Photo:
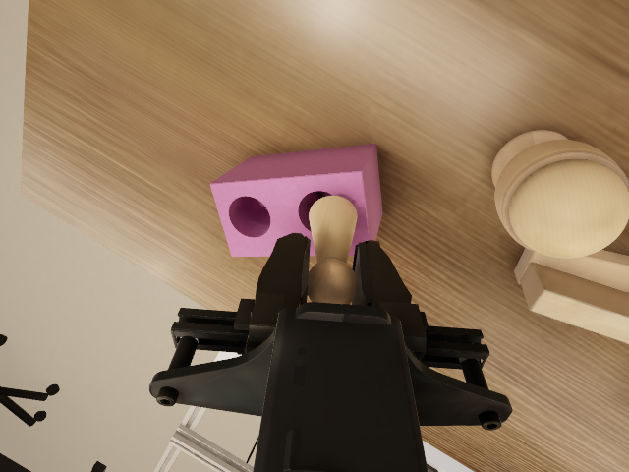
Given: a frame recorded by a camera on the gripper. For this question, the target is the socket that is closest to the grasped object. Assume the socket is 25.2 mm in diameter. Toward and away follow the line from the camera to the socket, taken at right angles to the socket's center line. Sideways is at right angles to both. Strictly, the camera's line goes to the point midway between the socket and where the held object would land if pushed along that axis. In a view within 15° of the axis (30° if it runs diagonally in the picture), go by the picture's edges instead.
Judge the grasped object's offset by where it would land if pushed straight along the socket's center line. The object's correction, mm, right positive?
-5.8 mm

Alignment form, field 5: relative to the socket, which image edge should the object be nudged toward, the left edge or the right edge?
Left edge

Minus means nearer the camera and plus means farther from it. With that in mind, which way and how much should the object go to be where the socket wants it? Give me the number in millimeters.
+4.5 mm

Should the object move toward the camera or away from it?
away

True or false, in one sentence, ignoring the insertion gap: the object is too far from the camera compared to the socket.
False, it is not too far from the camera.

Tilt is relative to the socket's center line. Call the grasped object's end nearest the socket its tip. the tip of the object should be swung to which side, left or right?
right
